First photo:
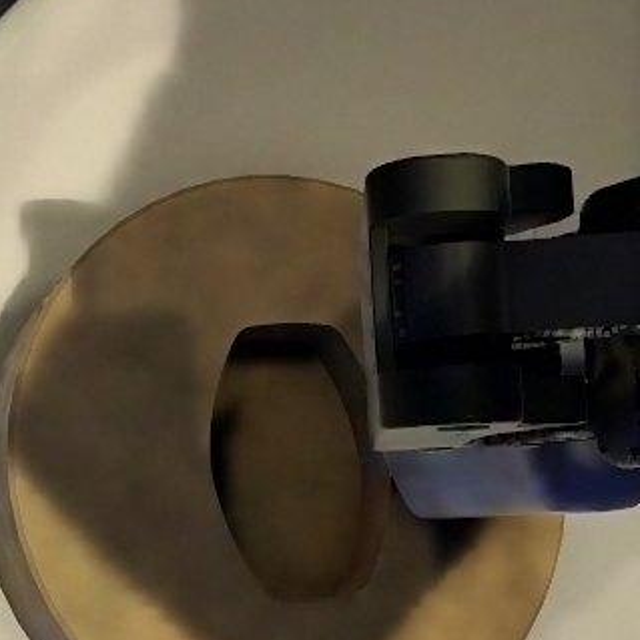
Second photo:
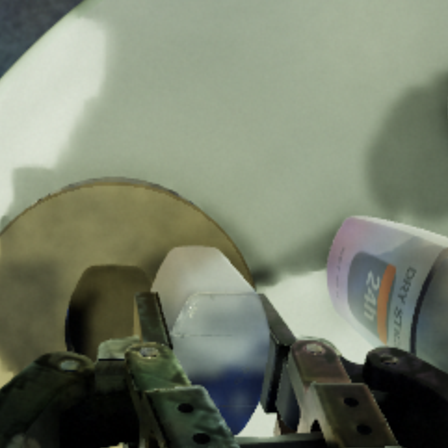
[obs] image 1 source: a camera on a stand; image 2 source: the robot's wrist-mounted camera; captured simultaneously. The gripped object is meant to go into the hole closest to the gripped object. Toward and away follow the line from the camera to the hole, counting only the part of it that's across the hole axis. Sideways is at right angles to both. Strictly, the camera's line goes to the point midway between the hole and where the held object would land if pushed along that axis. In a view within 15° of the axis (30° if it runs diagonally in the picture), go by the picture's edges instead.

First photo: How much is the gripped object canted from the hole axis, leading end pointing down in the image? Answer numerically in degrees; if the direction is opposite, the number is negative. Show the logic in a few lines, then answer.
Leading end at (442, 390)
30 mm back along its center line: (541, 371)
If it were straight, that would be at (529, 352)
The difference has a component of 22.6 px down in the image
At about 6.33 px/mm, that's 22.6 / 6.33 = 3.6 mm
Its tail end leans asin(3.6 / 30) = 7° that way, so its leading end points up in the image
Final answer: -7
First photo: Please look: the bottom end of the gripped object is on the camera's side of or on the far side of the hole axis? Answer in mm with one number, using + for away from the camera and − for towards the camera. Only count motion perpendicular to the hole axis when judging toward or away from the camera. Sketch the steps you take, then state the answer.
The first photo: leading end at (442, 390), hole at (301, 458)
The second photo: leading end at (190, 310), hole at (112, 333)
Let g be the gap along the axis, d the offset away from the first photo's camera, and s the offset downward in the first photo
s ≈ -0.9 mm
In the first photo it looks 27.5 mm out along the axis: 0.4 g + 0.91 d = 27.5
In the second photo it looks -8.4 mm out along the axis: 0.34 g - 0.33 d + 0.88 s = -8.4
Solving: g = 4.9 mm, d = 28.1 mm
Final answer: 28.1
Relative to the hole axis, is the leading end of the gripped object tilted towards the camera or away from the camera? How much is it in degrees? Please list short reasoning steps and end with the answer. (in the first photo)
Leading end at (442, 390)
30 mm back along its center line: (541, 371)
If it were straight, that would be at (529, 352)
The difference has a component of 3.0 px away from the camera
At about 5.48 px/mm, that's 3.0 / 5.48 = 0.5 mm
Its tail end leans asin(0.5 / 30) = 1° that way, so its leading end points towards the camera
Final answer: 1° towards
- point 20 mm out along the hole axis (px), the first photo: (347, 438)
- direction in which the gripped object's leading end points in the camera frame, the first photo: [-0.33, 0.08, 0.94]
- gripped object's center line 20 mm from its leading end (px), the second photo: (202, 337)
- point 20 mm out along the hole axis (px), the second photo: (111, 355)
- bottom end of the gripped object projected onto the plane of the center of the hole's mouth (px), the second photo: (188, 306)
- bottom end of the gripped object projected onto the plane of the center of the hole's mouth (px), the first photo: (429, 396)
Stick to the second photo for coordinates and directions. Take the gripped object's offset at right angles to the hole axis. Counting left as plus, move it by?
27.5 mm
